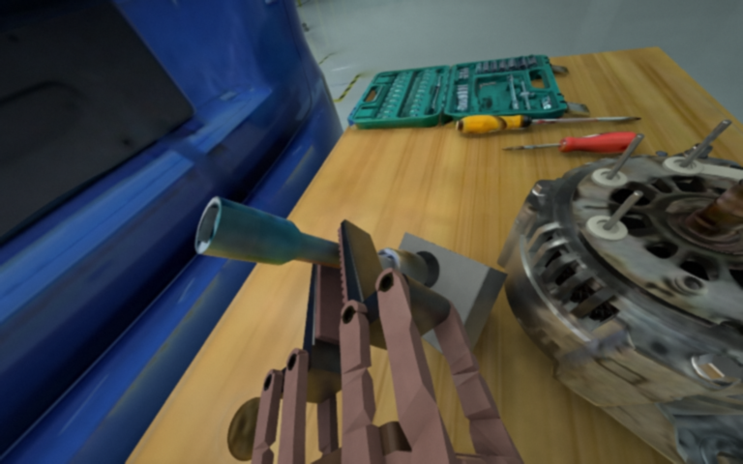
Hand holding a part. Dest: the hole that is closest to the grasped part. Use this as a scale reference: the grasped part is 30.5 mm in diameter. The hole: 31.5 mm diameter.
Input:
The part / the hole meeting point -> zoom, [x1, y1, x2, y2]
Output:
[280, 160, 490, 370]
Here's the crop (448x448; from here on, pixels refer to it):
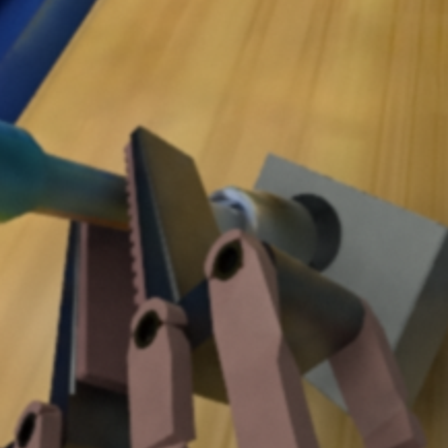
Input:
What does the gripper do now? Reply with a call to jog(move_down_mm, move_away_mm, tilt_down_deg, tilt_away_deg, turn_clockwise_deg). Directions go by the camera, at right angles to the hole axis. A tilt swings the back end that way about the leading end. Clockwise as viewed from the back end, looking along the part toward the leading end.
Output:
jog(-3.3, -6.7, -1, 4, 0)
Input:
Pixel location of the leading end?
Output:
(281, 238)
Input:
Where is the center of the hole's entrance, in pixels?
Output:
(303, 234)
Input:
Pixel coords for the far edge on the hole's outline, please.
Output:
(270, 227)
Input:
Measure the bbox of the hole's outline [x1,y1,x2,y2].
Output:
[269, 193, 341, 277]
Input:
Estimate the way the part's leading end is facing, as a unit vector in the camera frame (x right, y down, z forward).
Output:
[0.65, 0.23, 0.72]
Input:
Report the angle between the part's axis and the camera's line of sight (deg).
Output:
32°
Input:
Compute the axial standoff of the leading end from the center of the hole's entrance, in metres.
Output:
0.0037 m
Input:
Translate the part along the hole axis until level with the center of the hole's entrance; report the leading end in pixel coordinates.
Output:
(287, 239)
